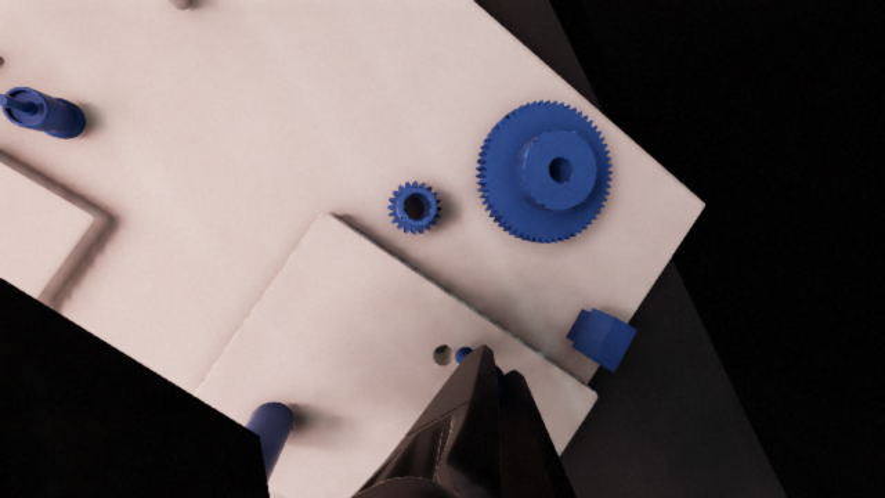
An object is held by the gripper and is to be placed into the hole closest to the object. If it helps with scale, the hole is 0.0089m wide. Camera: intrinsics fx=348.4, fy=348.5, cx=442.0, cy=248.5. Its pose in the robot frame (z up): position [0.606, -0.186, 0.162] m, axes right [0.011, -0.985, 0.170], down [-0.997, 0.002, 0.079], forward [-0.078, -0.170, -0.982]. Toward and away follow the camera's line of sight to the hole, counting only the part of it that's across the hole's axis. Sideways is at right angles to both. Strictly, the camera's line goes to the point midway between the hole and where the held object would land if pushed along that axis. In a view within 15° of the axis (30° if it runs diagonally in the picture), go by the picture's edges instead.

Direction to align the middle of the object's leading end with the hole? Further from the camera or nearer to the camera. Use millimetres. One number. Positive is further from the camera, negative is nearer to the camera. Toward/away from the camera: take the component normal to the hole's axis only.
-4.0
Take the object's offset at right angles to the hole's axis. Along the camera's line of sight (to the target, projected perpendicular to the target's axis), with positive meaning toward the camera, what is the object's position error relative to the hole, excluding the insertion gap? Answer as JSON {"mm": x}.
{"mm": -4.0}
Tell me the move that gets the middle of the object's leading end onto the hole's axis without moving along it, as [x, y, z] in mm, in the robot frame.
[-0.1, 8.6, 0.0]
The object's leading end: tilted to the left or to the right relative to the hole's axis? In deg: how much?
Can't tell exactly from this view: somewhere between 28° left and 12° right. I'd look again from closer, or from another side.
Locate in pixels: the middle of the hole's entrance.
[443, 355]
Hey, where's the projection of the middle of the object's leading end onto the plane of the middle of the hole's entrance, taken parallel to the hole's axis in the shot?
[463, 354]
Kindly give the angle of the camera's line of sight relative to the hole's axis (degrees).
24°
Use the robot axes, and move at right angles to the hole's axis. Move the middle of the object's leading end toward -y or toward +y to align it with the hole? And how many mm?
+y, 8.6 mm
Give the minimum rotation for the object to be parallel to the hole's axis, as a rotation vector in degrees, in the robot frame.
[-4, -2, 0]
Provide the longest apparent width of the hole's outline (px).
21 px
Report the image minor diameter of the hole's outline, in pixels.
20 px
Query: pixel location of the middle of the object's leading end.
[464, 355]
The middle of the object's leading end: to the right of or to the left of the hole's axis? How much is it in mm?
right, 7.7 mm
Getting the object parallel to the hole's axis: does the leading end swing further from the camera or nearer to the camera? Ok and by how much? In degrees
Unclear from this view: somewhere between 10° nearer and 30° further. A closer look or another angle would help.
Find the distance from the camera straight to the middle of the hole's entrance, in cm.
15.6 cm
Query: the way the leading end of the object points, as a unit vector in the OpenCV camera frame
[-0.23, -0.04, 0.97]
